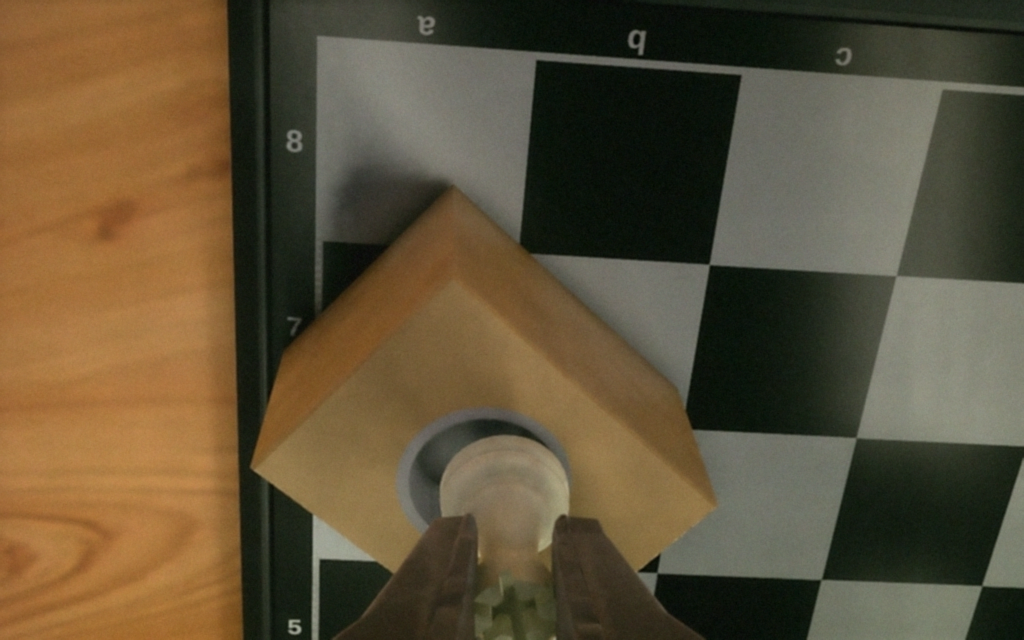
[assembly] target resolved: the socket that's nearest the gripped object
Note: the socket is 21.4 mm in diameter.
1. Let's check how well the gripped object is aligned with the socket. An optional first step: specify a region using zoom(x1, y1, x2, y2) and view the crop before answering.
zoom(400, 290, 750, 640)
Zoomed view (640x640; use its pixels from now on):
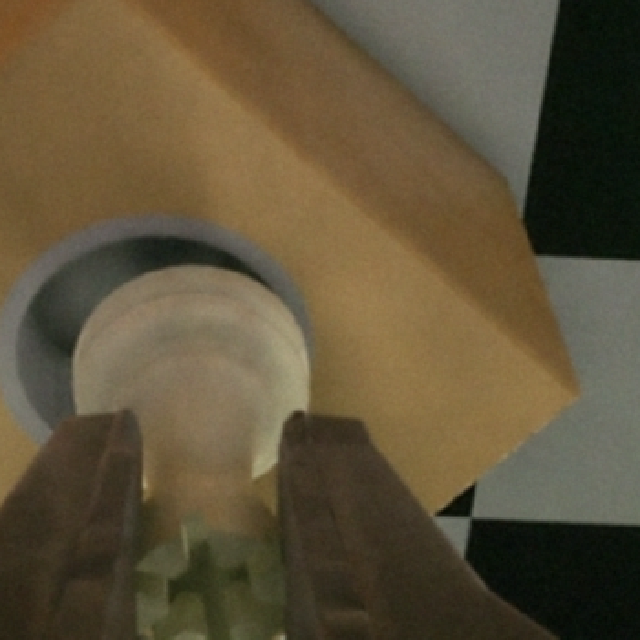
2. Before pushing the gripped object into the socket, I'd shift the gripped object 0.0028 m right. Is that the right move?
Not yet. That move goes the wrong way. Shift the gripped object 0.0028 m left. Then guide it straight in.
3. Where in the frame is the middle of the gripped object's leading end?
(190, 363)
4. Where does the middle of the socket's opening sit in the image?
(153, 353)
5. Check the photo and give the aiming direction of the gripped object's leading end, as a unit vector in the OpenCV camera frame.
[-0.05, -0.43, 0.90]
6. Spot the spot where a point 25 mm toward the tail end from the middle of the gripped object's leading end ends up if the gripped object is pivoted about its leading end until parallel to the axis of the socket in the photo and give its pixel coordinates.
(204, 576)
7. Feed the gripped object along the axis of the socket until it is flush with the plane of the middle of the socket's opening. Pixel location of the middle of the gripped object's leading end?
(188, 345)
